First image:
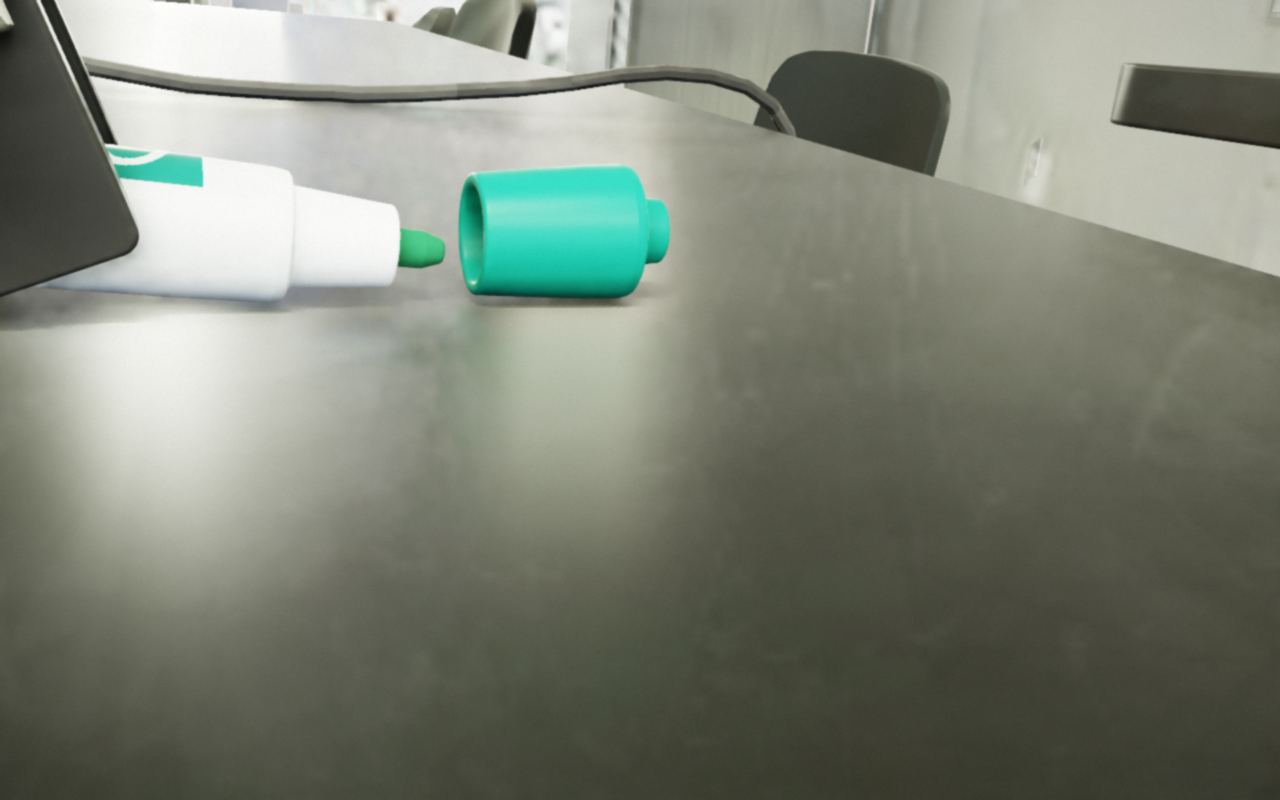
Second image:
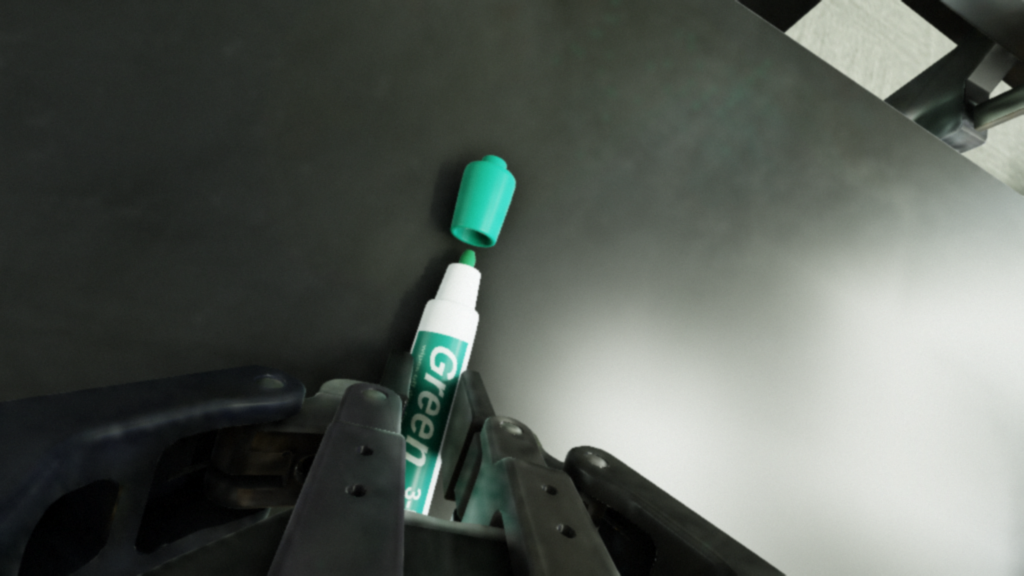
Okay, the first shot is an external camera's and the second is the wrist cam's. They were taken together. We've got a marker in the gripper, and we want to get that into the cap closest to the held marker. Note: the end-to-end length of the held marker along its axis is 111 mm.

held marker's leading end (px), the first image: (443, 251)
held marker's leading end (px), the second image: (470, 251)
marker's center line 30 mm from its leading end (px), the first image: (210, 229)
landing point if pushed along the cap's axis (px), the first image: (472, 251)
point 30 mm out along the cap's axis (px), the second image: (446, 323)
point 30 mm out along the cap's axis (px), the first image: (242, 230)
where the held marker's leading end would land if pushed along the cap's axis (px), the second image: (473, 240)

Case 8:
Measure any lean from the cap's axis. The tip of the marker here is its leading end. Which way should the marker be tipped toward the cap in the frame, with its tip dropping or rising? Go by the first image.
rising

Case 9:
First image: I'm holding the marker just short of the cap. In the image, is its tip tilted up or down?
Down
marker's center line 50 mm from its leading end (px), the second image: (427, 400)

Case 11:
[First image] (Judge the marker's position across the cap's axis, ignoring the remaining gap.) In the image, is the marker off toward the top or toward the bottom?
Bottom

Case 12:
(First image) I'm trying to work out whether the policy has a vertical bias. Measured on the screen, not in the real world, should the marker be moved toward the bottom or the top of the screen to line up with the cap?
Top
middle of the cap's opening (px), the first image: (471, 234)
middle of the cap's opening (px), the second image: (472, 237)

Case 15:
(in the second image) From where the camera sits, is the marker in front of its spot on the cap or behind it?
behind
